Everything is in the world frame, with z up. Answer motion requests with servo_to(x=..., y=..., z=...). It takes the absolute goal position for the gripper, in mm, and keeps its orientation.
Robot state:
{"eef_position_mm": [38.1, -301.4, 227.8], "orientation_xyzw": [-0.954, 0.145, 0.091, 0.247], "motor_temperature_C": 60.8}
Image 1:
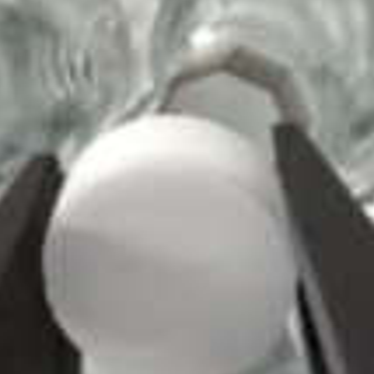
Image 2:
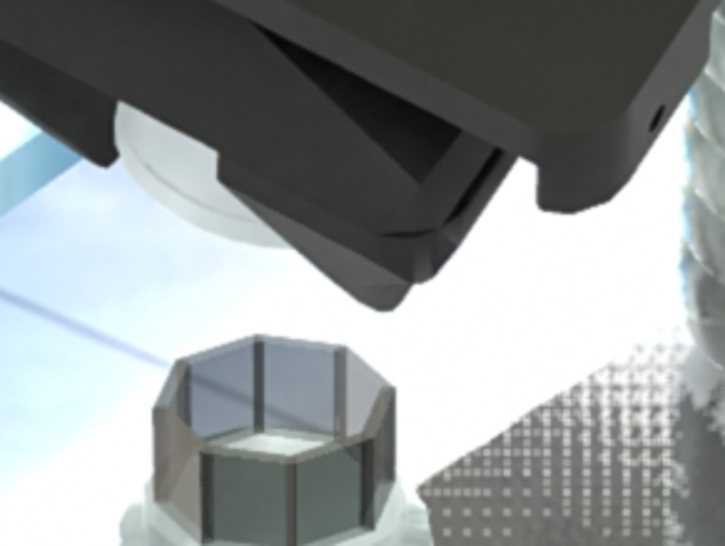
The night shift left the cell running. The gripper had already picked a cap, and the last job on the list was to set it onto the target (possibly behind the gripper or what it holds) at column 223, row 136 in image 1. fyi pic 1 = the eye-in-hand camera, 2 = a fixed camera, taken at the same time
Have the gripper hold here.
servo_to(x=38.1, y=-301.4, z=227.8)

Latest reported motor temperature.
60.8 C
